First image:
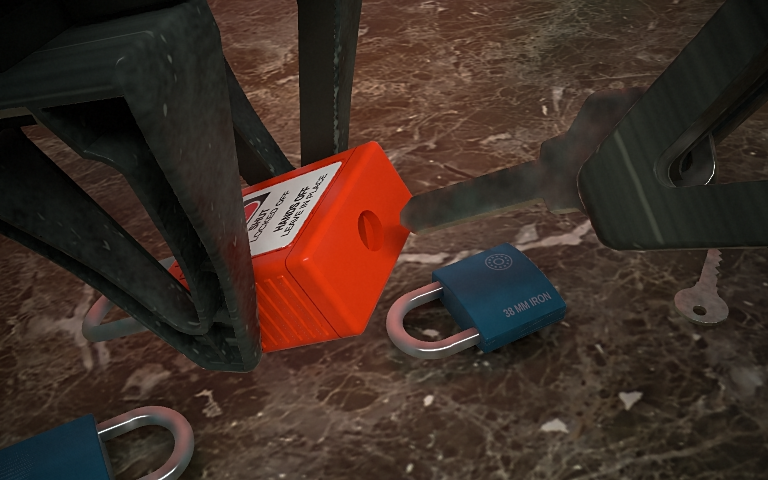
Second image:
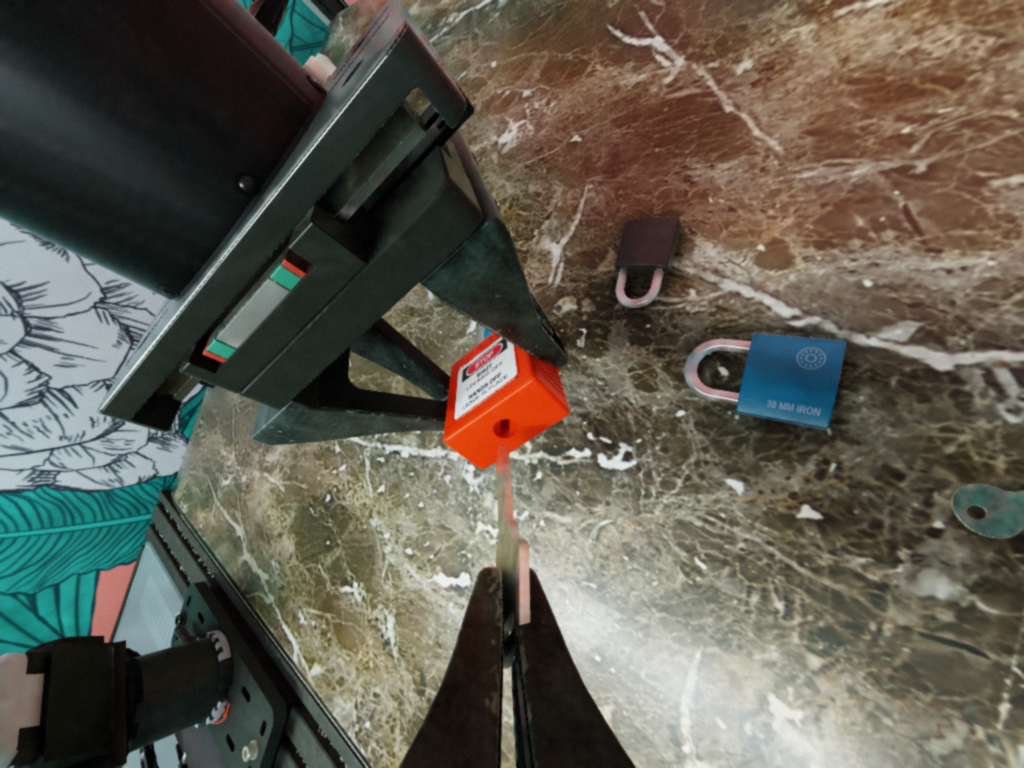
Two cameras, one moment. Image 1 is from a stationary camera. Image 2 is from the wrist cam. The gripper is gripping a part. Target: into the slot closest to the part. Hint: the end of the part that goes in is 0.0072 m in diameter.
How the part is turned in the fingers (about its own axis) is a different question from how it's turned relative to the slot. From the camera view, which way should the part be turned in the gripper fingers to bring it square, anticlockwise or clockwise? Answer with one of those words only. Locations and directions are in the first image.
anticlockwise
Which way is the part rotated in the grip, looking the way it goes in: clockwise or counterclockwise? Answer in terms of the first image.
clockwise
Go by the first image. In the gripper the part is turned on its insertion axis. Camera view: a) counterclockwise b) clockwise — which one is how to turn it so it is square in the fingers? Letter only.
a
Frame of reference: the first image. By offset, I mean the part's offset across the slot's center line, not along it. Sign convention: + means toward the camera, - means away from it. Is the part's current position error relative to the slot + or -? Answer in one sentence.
The error is +.
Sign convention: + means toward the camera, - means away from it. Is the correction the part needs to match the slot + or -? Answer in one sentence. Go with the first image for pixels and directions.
The correction is -.
